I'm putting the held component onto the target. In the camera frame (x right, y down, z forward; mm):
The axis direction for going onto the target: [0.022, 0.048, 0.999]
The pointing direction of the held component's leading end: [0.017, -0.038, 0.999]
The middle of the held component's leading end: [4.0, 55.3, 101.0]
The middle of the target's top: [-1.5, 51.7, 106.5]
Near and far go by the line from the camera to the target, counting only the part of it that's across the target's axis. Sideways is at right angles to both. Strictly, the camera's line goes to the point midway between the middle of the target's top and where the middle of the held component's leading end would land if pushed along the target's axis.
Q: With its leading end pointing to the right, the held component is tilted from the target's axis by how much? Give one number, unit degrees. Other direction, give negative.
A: -0.4

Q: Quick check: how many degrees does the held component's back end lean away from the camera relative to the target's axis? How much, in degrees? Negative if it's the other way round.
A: 4.9

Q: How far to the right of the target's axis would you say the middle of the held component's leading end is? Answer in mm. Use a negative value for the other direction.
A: 5.6

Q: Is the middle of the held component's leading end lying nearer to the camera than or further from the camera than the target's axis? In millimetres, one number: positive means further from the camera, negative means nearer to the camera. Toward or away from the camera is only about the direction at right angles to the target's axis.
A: 3.8
